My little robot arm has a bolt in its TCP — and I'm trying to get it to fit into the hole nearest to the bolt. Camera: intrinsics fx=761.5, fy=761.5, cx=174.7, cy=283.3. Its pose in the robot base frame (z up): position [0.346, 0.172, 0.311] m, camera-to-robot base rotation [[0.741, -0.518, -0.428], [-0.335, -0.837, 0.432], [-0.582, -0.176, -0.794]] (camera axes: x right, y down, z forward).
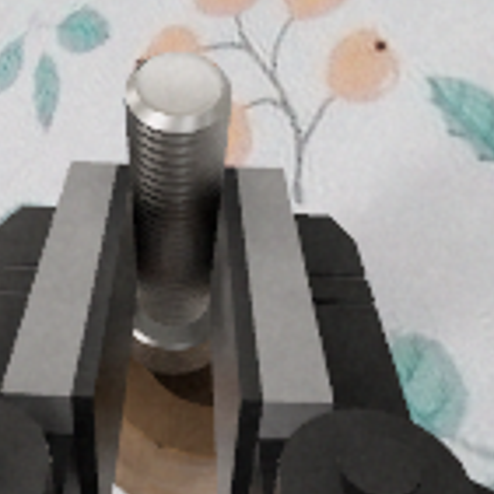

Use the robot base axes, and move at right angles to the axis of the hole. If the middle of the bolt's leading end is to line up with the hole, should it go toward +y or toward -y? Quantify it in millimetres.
2.9 mm -y
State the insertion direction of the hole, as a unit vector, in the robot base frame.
[-0.70, 0.00, -0.71]
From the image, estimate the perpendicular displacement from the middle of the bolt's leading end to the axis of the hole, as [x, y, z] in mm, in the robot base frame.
[3.6, -2.9, -3.6]
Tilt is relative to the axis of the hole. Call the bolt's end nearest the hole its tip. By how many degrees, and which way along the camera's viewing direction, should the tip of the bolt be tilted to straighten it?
2.0° toward the camera
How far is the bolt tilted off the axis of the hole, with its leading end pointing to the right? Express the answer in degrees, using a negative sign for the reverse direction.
4.9
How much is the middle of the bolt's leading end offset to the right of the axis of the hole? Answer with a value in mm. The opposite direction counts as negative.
-5.8
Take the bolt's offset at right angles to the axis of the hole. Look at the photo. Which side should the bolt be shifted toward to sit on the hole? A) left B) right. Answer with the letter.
B
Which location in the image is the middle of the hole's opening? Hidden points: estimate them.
(210, 339)
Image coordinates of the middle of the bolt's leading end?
(173, 325)
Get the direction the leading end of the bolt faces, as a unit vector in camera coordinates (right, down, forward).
[-0.01, 0.48, 0.88]
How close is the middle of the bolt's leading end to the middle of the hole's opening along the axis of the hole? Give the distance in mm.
2.1 mm
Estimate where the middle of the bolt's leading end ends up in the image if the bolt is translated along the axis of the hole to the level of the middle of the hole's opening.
(171, 332)
